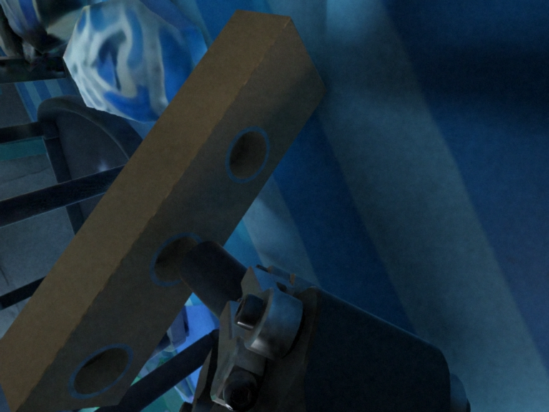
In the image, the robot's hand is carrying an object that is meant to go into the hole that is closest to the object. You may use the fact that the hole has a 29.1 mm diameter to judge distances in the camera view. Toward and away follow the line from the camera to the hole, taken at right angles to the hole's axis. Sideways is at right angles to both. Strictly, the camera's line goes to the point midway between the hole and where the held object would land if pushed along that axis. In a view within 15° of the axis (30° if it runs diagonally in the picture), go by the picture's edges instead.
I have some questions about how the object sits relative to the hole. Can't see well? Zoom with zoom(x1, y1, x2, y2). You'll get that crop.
zoom(120, 170, 250, 300)
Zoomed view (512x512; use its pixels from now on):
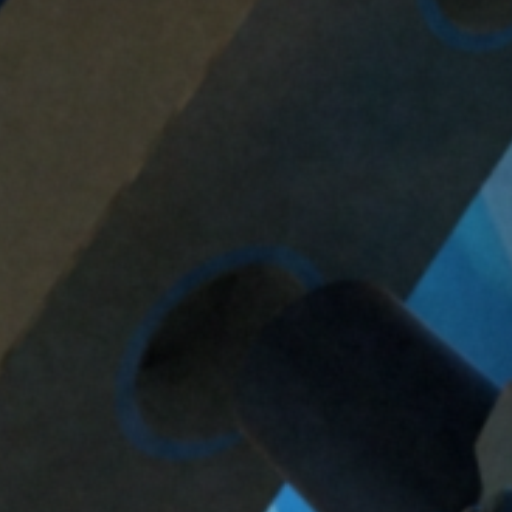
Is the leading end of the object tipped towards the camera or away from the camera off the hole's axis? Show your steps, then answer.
Leading end at [322, 367]
20 mm back along its center line: [407, 448]
If it were straight, that would be at [415, 446]
The difference has a component of 4.7 px towards the camera
At about 4.45 px/mm, that's 4.7 / 4.45 = 1.1 mm
Its back end leans asin(1.1 / 20) = 3° that way, so its leading end points away from the camera
So: away
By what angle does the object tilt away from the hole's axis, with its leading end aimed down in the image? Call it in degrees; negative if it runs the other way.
-2
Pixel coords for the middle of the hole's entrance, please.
[227, 353]
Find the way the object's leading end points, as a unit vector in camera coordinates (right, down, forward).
[-0.67, -0.41, 0.62]
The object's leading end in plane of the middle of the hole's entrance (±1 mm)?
no
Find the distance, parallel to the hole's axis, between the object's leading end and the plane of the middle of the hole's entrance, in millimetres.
18.4 mm
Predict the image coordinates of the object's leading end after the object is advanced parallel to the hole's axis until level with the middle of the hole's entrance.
[246, 302]
